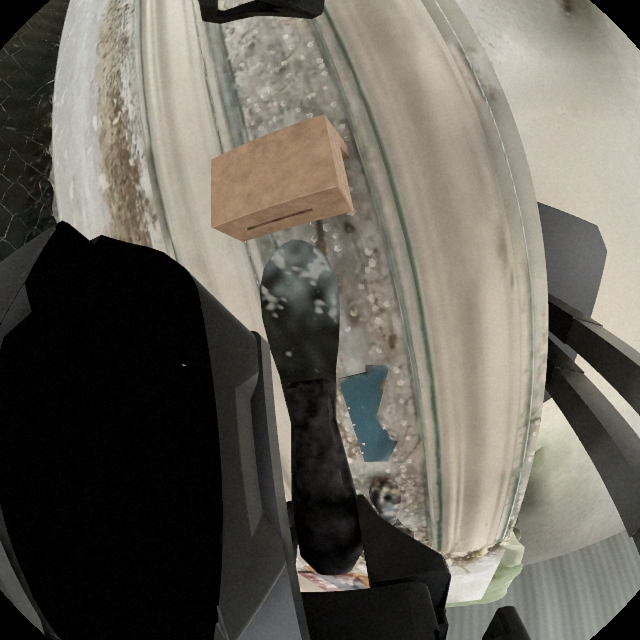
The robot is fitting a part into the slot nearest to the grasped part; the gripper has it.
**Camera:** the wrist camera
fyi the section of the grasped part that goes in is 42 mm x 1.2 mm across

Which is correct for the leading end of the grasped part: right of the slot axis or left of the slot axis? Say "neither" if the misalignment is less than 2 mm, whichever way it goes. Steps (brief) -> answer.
Leading end at (293,239), slot at (277,219)
Gap along the axis ≈ 12.7 mm
Pushed straight in, it lands at (290,220)
Its miss has a component of 13.3 px right
Scale that way ≈ 1.71 px/mm
Offset = 13.3 / 1.71 = 7.8 mm
Answer: right
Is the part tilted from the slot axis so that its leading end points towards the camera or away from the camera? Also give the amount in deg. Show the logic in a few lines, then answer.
If it were straight, the part would be seen about 69° from end-on
It's seen about 56° from end-on
Its rear end leans 69 - 56 = 13° towards the camera, so its leading end points away from the camera
Answer: away, 13°
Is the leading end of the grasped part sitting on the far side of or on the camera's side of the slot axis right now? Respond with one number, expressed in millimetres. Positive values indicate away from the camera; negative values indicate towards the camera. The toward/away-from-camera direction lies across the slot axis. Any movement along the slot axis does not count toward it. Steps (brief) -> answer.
Leading end at (293,239), slot at (277,219)
Gap along the axis ≈ 12.7 mm
Pushed straight in, it lands at (290,220)
Its miss has a component of 2.0 px away from the camera
Scale that way ≈ 0.7 px/mm
Offset = 2.0 / 0.7 = 2.9 mm
Answer: 2.9
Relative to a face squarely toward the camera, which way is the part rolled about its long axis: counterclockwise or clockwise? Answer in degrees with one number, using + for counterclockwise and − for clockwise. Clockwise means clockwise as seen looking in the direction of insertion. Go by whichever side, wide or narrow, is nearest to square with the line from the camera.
8
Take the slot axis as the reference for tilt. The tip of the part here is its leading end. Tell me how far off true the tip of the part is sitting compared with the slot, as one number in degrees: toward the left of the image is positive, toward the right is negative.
-2°
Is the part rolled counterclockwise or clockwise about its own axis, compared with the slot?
clockwise
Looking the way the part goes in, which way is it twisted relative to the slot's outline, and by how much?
Clockwise, 14°
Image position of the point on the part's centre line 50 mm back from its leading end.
(301,322)
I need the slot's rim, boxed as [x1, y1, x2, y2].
[243, 208, 313, 230]
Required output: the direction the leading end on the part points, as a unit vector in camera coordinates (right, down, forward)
[-0.12, -0.95, 0.30]
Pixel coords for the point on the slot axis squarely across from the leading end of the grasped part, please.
(279,239)
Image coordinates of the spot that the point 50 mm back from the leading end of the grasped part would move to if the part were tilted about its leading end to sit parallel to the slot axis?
(304,325)
